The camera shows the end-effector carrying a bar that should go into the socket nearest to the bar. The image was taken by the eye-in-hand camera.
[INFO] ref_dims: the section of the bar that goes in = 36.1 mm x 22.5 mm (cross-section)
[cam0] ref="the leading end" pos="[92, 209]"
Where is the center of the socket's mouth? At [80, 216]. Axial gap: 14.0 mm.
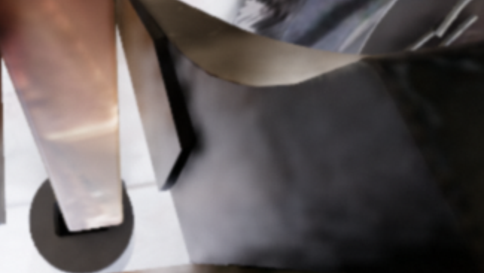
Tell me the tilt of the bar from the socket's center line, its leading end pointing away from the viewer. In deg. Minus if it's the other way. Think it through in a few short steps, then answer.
Leading end at [92, 209]
50 mm back along its center line: [87, 183]
If it were straight, that would be at [85, 182]
The difference has a component of 1.6 px toward the viewer
At about 1.75 px/mm, that's 1.6 / 1.75 = 0.9 mm
Its back end leans asin(0.9 / 50) = 1° that way, so its leading end points away from the viewer
So: 1
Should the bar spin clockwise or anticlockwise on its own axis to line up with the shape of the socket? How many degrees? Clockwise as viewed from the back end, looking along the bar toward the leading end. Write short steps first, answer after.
Across its leading end, its midline runs from [65, 214] to [120, 205]
Matched to the socket, that would run from [65, 213] to [120, 206]
So it's rolled about 2° anticlockwise
So: Clockwise, 2°
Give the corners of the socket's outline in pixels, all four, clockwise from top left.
[52, 202], [104, 195], [109, 230], [55, 237]
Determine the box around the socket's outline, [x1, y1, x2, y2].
[52, 195, 109, 237]
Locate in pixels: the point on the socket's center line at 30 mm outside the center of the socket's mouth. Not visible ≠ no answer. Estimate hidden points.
[75, 202]
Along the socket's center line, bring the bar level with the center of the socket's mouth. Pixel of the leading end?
[94, 216]
